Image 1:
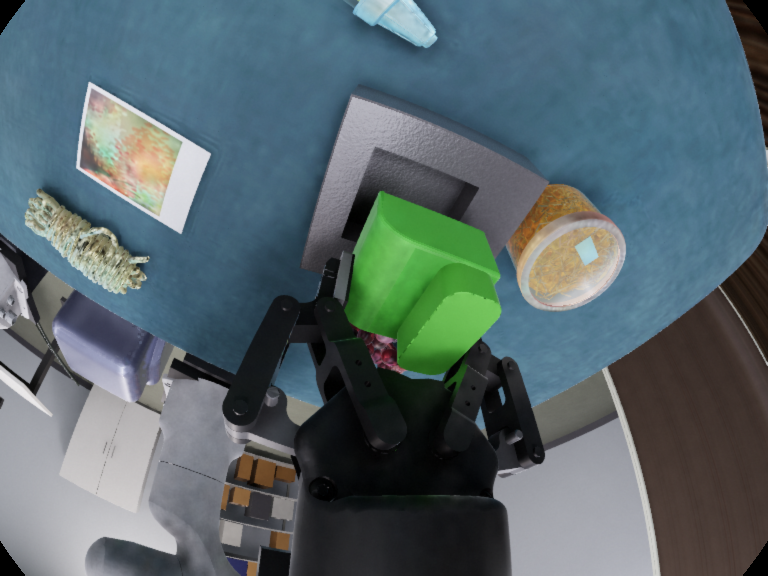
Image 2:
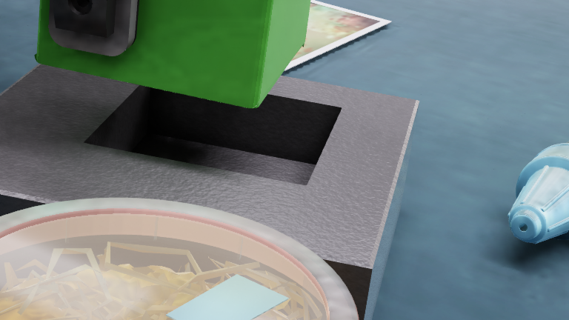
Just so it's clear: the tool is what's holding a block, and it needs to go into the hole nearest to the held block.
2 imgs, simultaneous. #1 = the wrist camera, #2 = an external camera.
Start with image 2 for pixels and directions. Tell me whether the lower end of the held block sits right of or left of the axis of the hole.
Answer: left
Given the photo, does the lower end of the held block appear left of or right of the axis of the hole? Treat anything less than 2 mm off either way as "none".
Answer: left
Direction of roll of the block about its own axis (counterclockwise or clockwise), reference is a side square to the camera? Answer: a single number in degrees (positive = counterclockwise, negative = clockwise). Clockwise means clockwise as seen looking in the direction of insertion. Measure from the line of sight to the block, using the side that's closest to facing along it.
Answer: -15
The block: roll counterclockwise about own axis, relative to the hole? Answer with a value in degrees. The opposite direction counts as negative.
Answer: -1
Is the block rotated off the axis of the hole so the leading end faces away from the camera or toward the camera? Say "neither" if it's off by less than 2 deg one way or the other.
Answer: neither
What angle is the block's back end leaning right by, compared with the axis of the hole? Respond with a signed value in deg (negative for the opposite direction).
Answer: 1
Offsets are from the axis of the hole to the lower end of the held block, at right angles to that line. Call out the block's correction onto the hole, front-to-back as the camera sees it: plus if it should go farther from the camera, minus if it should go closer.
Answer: +3.8 mm
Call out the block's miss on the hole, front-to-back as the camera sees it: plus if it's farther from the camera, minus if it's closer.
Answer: -3.8 mm
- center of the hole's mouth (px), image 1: (407,212)
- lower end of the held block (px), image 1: (411,255)
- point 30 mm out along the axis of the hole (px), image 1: (409,241)
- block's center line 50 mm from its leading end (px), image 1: (414,320)
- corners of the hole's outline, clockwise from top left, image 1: (374,146), (479,187), (432,265), (340,237)
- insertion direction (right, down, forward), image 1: [0.02, -0.70, 0.72]
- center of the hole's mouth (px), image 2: (221,123)
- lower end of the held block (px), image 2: (178,54)
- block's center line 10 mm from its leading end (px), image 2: (182,21)
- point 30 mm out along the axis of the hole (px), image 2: (231,29)
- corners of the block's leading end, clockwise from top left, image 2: (33,62), (114,8), (304,46), (256,110)
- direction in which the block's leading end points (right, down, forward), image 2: [-0.14, 0.91, 0.39]
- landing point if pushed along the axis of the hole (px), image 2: (172,124)
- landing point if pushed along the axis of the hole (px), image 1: (409,233)
